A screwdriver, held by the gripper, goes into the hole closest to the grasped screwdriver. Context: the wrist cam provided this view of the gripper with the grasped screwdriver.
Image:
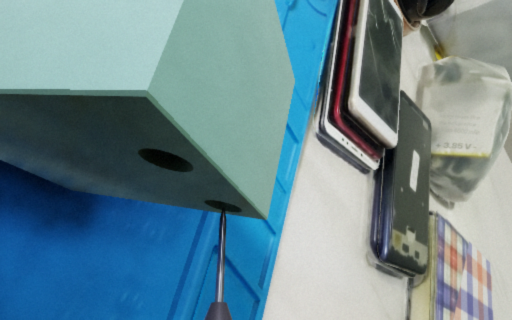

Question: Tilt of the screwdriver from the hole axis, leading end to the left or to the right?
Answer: Left
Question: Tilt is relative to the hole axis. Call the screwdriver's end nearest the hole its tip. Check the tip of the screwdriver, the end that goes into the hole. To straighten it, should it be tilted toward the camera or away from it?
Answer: Toward the camera
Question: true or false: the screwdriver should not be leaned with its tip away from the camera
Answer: true
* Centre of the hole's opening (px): [223, 206]
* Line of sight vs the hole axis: 78°
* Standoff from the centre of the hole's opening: 0.7 mm
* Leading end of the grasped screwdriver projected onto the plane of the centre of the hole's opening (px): [224, 205]
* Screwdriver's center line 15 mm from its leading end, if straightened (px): [208, 266]
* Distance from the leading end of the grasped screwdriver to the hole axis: 1.7 mm
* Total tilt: 19°
